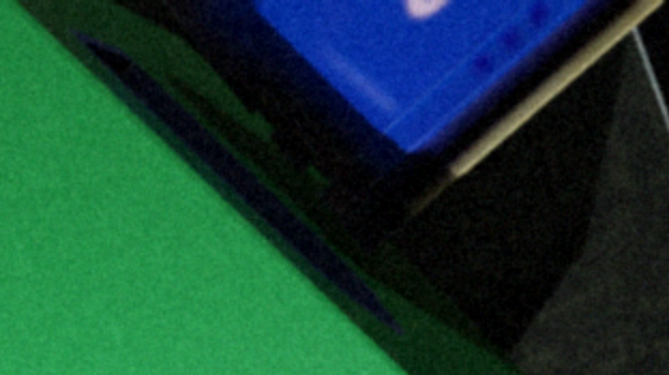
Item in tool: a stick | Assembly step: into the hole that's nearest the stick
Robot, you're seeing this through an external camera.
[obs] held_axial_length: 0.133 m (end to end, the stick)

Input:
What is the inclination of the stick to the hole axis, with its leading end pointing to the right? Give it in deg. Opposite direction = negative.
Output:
-7

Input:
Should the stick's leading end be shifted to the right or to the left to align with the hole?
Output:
right

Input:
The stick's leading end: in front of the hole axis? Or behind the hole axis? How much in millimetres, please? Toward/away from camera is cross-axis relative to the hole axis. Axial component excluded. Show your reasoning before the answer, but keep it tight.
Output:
Leading end at (266, 132), hole at (252, 190)
Gap along the axis ≈ 3.7 mm
Pushed straight in, it lands at (244, 158)
Its miss has a component of 18.7 px away from the viewer
Scale that way ≈ 1.91 px/mm
Offset = 18.7 / 1.91 = 9.8 mm
Answer: behind, 9.8 mm
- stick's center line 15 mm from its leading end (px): (372, 36)
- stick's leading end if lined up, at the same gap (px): (277, 161)
